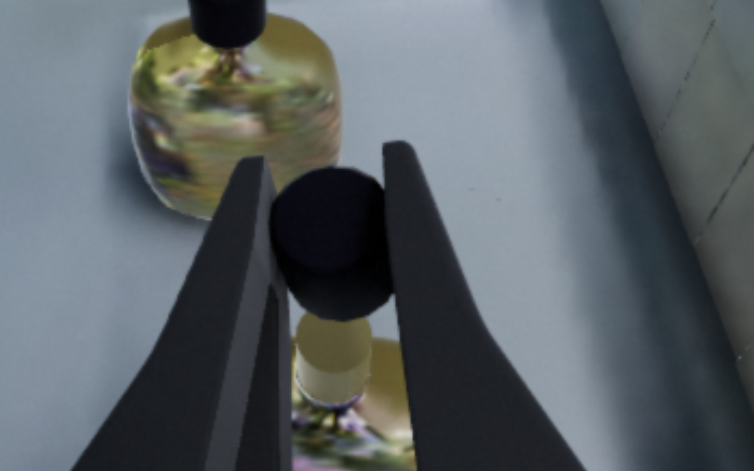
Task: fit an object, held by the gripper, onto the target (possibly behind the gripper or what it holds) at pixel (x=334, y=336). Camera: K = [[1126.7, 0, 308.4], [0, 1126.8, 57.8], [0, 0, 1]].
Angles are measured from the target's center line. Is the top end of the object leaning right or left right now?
Left
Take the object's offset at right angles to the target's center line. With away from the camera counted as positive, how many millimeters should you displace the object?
4 mm
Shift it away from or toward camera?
Away
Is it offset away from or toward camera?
Toward
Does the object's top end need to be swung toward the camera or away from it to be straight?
The top end needs to be swung away from the camera.
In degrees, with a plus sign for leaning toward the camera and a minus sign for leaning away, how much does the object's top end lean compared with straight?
+3.2°
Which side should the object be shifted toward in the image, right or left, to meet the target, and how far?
Left, 1 mm
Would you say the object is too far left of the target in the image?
No
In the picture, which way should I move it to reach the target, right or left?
left
